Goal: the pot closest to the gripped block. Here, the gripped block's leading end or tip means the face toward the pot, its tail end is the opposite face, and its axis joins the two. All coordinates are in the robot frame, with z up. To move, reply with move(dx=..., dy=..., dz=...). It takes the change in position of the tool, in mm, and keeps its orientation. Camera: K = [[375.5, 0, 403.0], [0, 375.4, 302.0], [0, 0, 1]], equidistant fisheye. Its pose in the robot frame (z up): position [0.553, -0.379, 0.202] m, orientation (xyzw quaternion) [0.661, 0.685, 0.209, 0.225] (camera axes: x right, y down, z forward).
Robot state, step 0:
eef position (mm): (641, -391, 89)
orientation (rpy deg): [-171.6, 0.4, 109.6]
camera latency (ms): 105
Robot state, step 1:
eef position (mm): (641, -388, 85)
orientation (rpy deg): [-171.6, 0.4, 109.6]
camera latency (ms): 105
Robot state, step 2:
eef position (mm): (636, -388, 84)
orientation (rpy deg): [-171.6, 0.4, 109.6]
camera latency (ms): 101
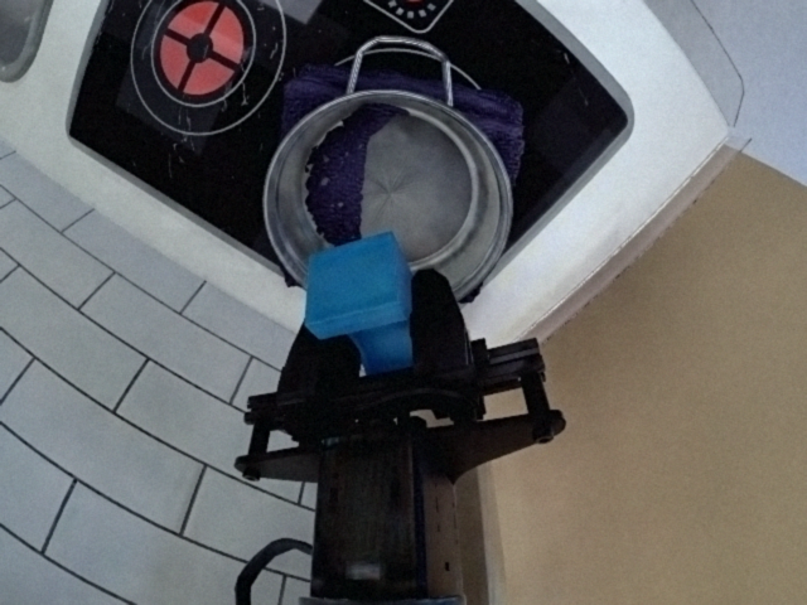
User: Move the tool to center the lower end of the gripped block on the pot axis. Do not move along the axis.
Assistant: move(dx=-24, dy=0, dz=0)
